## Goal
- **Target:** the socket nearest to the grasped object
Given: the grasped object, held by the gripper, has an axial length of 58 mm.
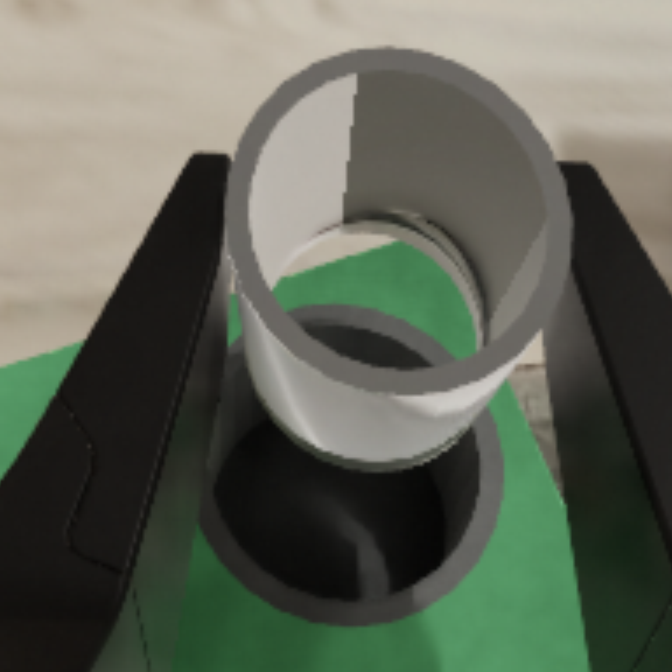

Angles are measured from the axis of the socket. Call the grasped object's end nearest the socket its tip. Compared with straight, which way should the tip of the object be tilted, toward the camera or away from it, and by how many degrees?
Toward the camera, 9.8°

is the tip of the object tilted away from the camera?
yes

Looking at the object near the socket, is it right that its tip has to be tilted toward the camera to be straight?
Yes

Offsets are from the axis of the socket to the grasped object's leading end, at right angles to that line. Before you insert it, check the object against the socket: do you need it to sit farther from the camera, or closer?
Closer
